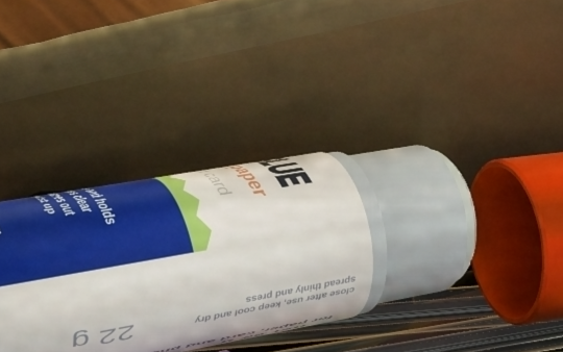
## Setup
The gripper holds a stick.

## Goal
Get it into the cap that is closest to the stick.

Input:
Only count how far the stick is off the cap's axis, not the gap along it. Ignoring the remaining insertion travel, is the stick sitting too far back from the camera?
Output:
Yes.
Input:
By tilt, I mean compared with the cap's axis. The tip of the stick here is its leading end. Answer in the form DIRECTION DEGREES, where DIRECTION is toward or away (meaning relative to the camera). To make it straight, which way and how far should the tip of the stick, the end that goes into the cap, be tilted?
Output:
toward 6
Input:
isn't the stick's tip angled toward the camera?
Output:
no
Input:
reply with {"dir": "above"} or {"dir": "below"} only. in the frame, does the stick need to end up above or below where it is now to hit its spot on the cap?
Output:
{"dir": "below"}
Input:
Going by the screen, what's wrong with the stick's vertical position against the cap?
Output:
It's high
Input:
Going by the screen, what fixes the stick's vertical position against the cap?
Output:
Bring it lower
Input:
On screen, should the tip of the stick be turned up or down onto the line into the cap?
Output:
down
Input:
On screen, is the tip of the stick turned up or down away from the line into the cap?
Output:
up
